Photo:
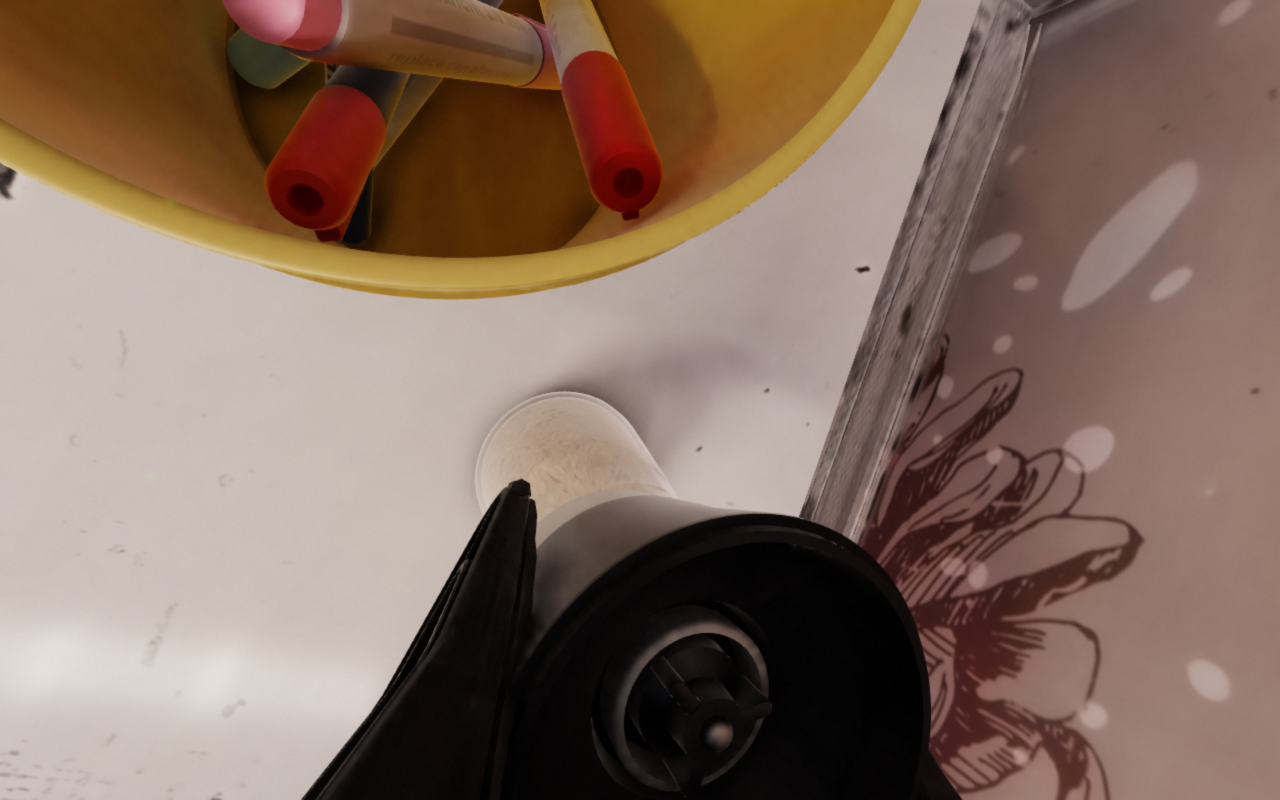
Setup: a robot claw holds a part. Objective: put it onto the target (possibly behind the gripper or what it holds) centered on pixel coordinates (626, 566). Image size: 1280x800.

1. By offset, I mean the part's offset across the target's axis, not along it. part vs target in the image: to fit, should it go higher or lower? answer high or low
high

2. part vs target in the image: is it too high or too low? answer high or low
low

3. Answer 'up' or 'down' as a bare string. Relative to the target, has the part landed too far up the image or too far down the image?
down

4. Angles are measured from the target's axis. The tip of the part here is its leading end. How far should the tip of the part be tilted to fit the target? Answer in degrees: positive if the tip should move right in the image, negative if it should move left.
+2°

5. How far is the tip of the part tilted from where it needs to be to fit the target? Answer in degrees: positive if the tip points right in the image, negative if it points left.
-2°

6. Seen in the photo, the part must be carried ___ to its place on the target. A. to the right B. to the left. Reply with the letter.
A

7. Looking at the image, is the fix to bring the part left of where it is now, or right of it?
The fix is to bring it right.

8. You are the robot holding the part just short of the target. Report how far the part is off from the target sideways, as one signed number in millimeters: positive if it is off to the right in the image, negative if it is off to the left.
-6.6 mm

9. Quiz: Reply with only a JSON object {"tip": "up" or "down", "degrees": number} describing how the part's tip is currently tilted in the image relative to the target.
{"tip": "down", "degrees": 4}
